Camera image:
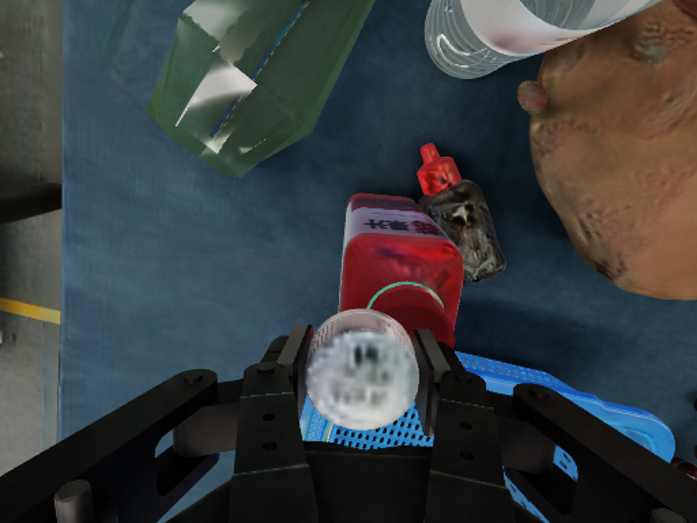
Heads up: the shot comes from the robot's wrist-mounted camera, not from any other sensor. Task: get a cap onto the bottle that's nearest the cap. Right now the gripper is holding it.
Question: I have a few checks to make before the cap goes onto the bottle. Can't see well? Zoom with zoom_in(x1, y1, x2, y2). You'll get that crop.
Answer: zoom_in(200, 173, 550, 523)
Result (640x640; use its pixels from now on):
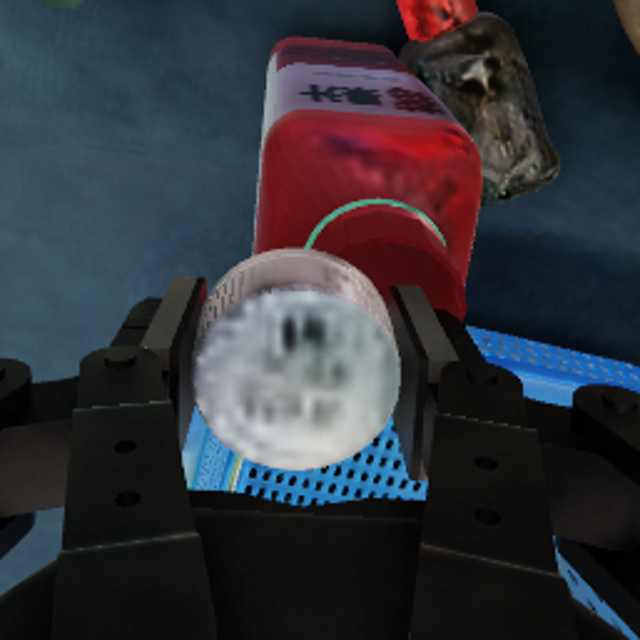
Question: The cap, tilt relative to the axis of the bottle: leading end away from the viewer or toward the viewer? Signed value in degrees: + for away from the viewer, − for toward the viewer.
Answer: 3.7
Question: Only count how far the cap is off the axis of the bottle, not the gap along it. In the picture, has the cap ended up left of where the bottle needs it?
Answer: Yes
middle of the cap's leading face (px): [294, 338]
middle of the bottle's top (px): [386, 309]
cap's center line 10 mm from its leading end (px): [295, 364]
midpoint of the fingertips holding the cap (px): [294, 334]
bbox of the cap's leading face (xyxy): [197, 248, 390, 422]
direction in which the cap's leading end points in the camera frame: [0.02, -0.26, 0.97]
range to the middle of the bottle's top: 15.6 cm
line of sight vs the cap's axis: 29.1°
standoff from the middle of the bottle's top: 5.8 mm
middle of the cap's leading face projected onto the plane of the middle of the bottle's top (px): [293, 323]
